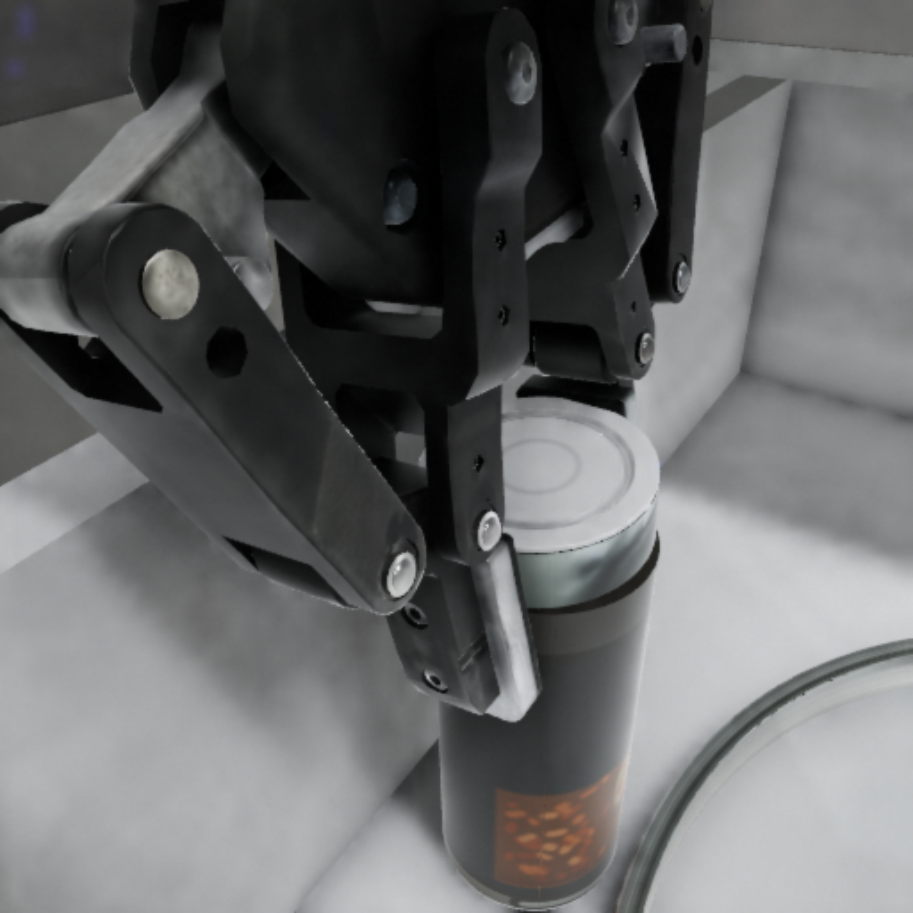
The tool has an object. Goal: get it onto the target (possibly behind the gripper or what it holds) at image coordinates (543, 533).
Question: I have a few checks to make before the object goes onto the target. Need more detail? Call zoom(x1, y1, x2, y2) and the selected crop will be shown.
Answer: zoom(300, 320, 690, 710)
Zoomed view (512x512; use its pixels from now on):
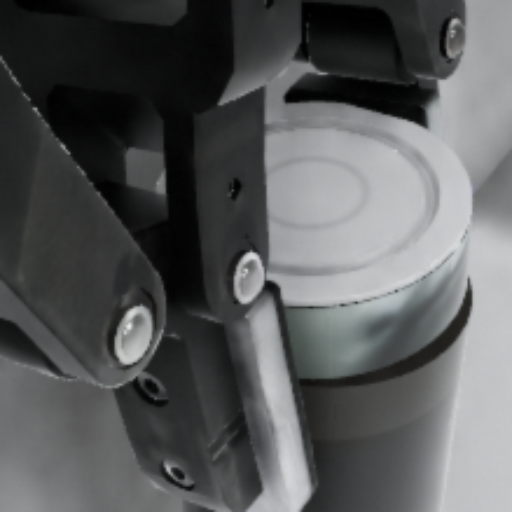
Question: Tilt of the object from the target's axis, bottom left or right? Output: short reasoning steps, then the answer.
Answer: Bottom at (313, 266)
10 mm back along its center line: (311, 208)
If it were straight, that would be at (316, 205)
The difference has a component of 4.7 px left
At about 7.79 px/mm, that's 4.7 / 7.79 = 0.6 mm
Its rear end leans asin(0.6 / 10) = 3° that way, so its bottom points right
Answer: Right
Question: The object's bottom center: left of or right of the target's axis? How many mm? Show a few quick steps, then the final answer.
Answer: Bottom at (313, 266), target at (320, 281)
Gap along the axis ≈ 2.4 mm
Pushed straight on, it lands at (313, 279)
Its miss has a component of 7.4 px left
Scale that way ≈ 7.45 px/mm
Offset = 7.4 / 7.45 = 1.0 mm
Answer: 1.0 mm left
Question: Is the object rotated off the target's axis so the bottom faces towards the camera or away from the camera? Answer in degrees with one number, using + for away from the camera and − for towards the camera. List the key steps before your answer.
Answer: If it were straight, the object would be seen about 52° from end-on
It's seen about 48° from end-on
Its rear end leans 52 - 48 = 4° towards the camera, so its bottom points away from the camera
Answer: 4
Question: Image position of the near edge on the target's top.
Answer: (315, 387)
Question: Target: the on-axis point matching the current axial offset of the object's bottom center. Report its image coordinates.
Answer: (320, 267)
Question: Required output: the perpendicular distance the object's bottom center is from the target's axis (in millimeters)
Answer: 1.0
